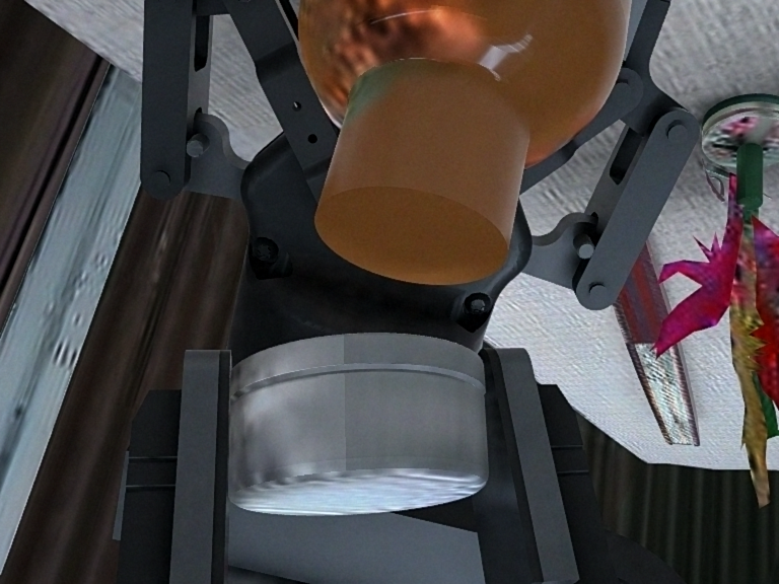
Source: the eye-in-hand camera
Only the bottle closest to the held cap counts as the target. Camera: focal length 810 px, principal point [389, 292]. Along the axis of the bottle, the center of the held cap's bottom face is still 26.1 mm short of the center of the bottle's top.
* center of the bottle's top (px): [410, 240]
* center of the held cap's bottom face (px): [356, 376]
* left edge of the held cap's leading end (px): [227, 381]
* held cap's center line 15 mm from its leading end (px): [361, 470]
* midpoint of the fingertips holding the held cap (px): [356, 403]
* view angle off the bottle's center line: 62.3°
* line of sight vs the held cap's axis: 72.9°
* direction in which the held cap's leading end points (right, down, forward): [-0.07, -0.92, 0.39]
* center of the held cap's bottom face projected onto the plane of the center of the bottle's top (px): [387, 235]
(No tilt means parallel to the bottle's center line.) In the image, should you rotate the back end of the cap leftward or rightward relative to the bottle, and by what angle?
Leftward, 14.8°
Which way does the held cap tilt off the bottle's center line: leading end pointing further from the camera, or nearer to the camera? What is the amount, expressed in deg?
0.0°
